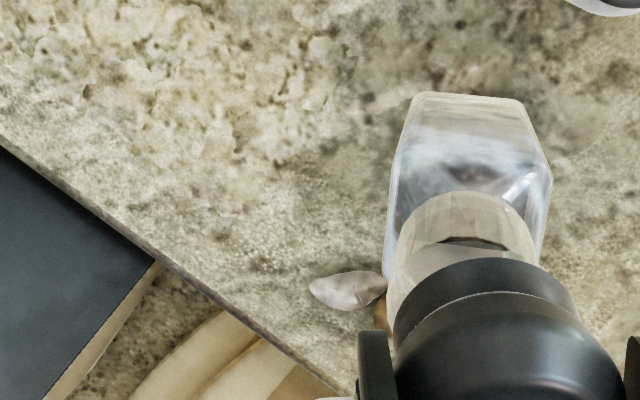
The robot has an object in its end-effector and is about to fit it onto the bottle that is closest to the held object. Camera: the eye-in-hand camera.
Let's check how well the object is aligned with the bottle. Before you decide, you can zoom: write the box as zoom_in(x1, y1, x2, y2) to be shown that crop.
zoom_in(280, 80, 600, 400)
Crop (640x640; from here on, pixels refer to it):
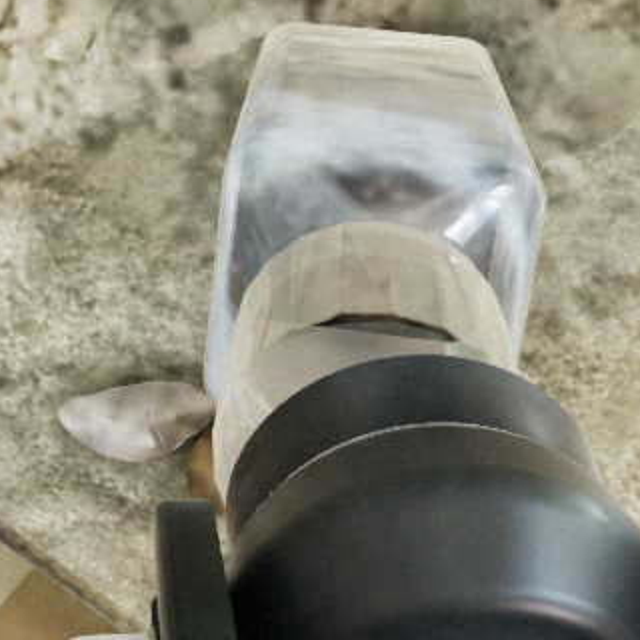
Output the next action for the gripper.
Tilt the object's tail end 7 degrees left and 9 degrees towards the camera, pivoting on its leading end. Shift the object 5 mm left. Then guide it straight on.
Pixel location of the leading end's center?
[409, 509]
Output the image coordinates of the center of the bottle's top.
[370, 464]
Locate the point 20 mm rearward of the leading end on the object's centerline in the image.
[435, 616]
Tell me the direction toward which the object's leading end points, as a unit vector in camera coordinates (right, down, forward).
[0.05, -0.46, 0.89]
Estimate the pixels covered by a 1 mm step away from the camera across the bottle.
6.5
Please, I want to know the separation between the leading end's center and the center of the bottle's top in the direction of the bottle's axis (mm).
12 mm
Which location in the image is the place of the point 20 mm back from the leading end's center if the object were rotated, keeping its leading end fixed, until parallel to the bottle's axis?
[415, 596]
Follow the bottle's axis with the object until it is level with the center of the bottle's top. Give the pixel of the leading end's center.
[406, 465]
